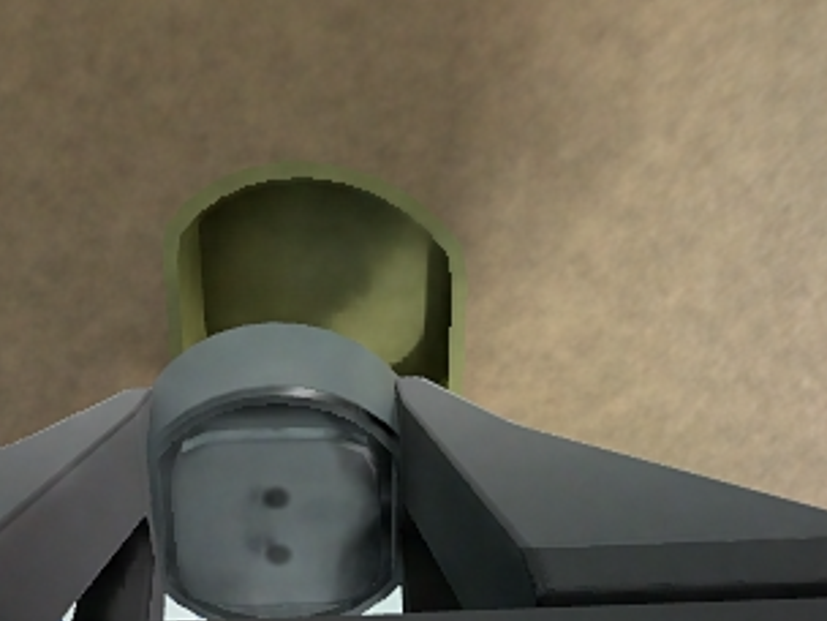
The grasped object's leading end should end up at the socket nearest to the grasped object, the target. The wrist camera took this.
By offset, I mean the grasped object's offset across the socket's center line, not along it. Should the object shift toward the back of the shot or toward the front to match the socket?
Toward the front
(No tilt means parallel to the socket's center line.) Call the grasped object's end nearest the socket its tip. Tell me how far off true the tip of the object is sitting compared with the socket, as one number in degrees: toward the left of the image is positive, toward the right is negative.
12°
